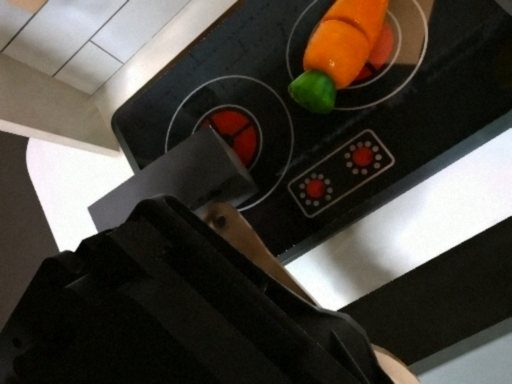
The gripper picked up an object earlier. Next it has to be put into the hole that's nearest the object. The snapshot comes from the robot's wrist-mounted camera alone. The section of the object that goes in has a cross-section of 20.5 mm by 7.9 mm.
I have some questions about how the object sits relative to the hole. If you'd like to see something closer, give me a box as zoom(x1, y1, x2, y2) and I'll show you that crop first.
zoom(140, 150, 280, 290)
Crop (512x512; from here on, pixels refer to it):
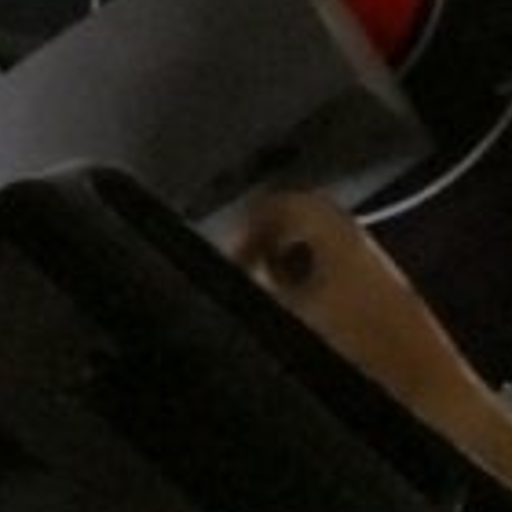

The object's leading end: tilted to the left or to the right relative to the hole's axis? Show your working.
Leading end at (253, 213)
30 mm back along its center line: (387, 361)
If it were straight, that would be at (352, 387)
The difference has a component of 42.7 px to the right
At about 7.01 px/mm, that's 42.7 / 7.01 = 6.1 mm
Its back end leans asin(6.1 / 30) = 12° that way, so its leading end points to the left
So: Left

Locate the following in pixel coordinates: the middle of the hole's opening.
(237, 186)

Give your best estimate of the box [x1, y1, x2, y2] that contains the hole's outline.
[167, 142, 305, 227]

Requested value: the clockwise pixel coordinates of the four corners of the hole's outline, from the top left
(167, 221), (286, 142), (305, 152), (192, 227)

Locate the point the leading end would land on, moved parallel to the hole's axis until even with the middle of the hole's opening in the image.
(237, 185)
